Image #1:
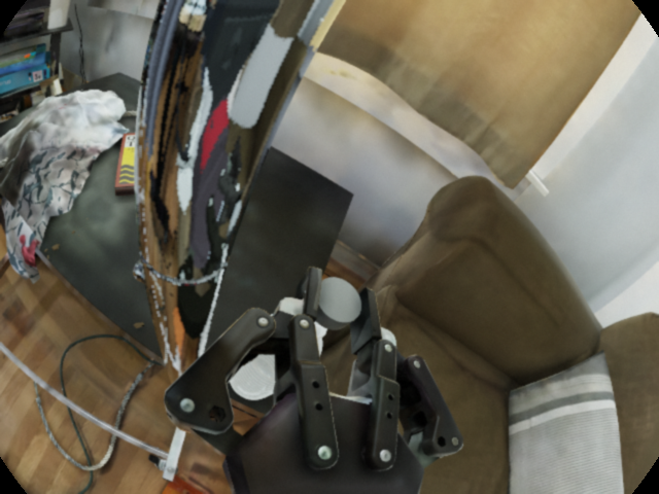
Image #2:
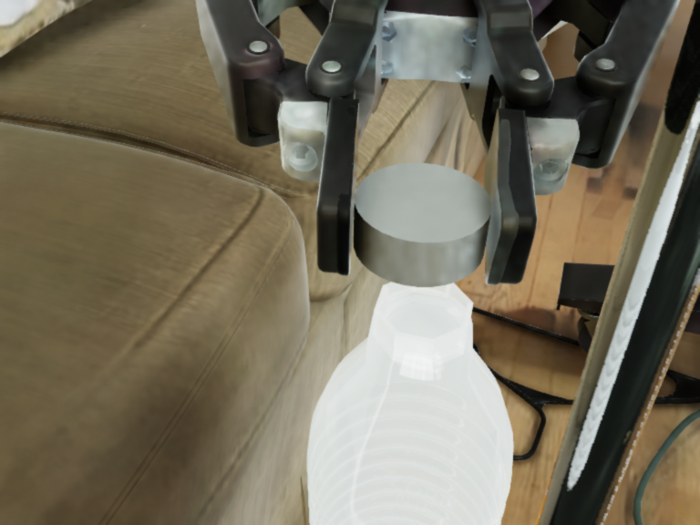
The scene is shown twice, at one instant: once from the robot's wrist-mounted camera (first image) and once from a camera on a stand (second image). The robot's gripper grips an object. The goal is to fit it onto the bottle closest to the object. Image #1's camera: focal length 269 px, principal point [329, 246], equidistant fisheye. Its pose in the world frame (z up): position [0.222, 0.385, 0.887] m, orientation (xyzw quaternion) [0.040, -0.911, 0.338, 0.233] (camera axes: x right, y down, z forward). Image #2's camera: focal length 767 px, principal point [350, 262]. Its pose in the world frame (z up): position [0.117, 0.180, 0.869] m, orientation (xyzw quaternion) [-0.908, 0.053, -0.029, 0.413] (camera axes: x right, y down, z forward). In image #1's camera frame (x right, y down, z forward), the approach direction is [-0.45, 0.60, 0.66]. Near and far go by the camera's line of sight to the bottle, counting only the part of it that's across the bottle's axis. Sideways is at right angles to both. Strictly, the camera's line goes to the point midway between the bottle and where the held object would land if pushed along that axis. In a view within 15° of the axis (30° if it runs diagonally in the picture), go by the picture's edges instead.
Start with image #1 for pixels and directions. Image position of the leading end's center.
[330, 307]

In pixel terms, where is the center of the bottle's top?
[312, 321]

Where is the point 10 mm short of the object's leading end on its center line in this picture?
[338, 300]

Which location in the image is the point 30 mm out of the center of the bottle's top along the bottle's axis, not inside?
[333, 301]

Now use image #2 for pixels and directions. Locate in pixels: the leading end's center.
[418, 243]

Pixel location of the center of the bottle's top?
[423, 306]

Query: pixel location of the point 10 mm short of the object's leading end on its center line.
[422, 207]

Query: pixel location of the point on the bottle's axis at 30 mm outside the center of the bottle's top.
[433, 208]

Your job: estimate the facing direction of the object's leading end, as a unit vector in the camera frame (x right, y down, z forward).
[-0.02, 0.76, 0.64]

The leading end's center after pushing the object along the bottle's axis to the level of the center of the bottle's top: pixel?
[412, 309]

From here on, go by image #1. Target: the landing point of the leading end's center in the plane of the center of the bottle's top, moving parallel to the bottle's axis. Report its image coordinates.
[316, 321]

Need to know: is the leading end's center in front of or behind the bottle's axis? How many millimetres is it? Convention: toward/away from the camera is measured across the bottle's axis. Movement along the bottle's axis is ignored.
behind, 2.6 mm

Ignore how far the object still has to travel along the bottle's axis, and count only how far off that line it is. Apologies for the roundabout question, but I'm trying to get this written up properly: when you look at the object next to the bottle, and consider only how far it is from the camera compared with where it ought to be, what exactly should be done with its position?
Move it closer to the camera
